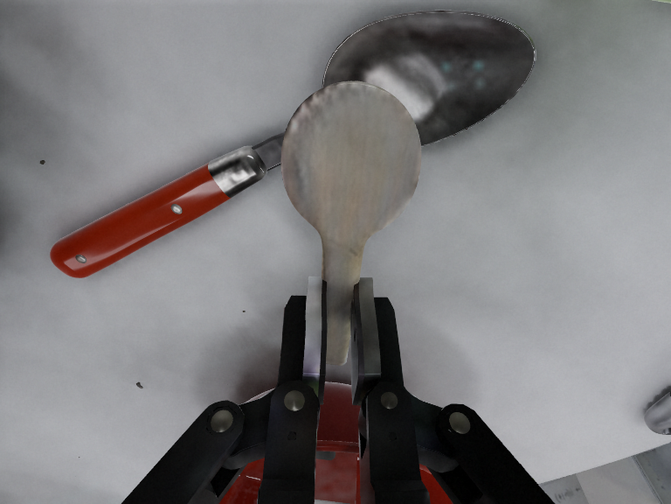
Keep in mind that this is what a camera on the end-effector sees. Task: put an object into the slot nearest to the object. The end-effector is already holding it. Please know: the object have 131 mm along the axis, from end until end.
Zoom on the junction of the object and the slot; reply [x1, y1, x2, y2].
[240, 244, 500, 504]
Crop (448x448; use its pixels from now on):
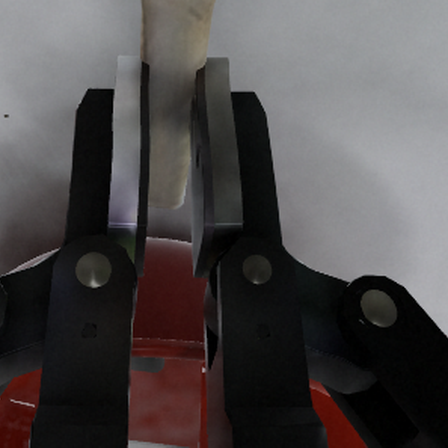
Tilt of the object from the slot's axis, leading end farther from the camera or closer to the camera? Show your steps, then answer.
If it were straight, the object would be seen about 37° from end-on
It's seen about 25° from end-on
Its tail end leans 37 - 25 = 12° closer to the camera, so its leading end points farther from the camera
=> farther
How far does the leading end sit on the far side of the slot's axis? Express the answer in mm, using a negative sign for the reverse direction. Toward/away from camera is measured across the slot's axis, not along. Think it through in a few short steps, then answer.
Leading end at (157, 199), slot at (141, 360)
Gap along the axis ≈ 68.5 mm
Pushed straight in, it lands at (145, 331)
Its miss has a component of 28.6 px farther from the camera
Scale that way ≈ 3.11 px/mm
Offset = 28.6 / 3.11 = 9.2 mm
=> 9.2
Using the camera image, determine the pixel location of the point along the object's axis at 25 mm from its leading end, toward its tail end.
(162, 153)
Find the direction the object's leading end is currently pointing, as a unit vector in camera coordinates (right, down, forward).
[-0.05, 0.64, 0.77]
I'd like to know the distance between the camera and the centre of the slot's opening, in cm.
24.2 cm
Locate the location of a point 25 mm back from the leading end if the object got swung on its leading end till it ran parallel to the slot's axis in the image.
(163, 134)
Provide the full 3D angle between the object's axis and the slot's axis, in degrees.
13
